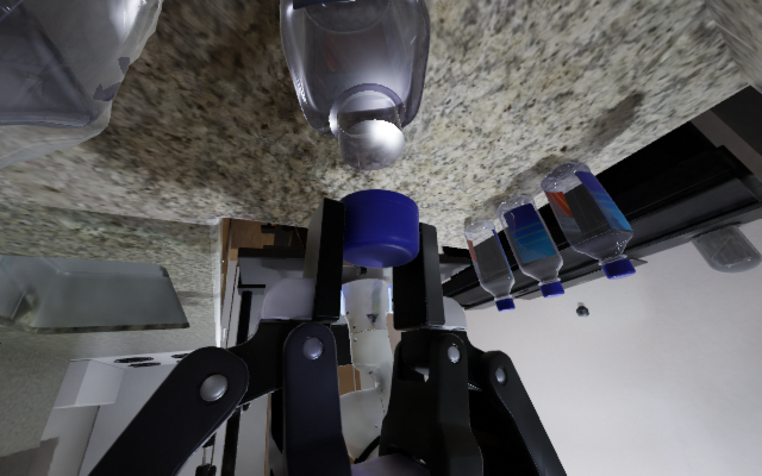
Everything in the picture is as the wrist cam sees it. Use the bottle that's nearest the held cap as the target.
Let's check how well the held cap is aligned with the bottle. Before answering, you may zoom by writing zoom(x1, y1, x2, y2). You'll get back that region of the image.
zoom(230, 70, 480, 320)
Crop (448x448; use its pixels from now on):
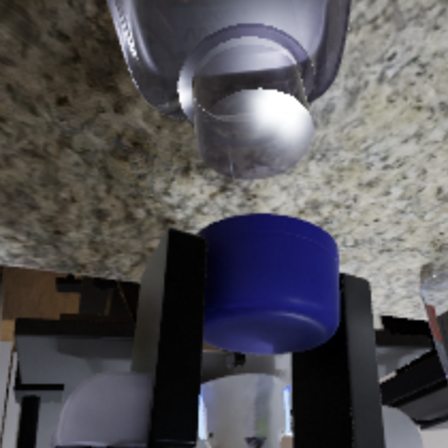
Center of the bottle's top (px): (255, 139)
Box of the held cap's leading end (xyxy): [190, 211, 338, 284]
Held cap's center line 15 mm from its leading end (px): (262, 320)
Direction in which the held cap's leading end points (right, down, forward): [0.02, -0.92, 0.39]
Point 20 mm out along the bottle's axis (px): (267, 212)
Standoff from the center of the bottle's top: 23.8 mm
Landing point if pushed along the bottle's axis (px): (251, 168)
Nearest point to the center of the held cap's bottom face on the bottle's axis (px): (269, 228)
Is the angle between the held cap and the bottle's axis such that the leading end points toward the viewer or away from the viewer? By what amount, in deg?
Toward, 3°
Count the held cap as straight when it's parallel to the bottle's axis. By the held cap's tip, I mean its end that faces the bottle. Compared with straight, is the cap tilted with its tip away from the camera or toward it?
It's tilted with its tip toward the camera.
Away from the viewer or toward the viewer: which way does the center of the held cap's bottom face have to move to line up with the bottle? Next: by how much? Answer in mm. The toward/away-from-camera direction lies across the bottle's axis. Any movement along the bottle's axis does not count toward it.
Toward, 8.5 mm
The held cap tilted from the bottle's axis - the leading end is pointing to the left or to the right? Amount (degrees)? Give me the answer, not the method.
Right, 9°
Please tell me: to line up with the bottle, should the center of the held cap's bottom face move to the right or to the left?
Right
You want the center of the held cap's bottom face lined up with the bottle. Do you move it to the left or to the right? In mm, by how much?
Right, 1.9 mm
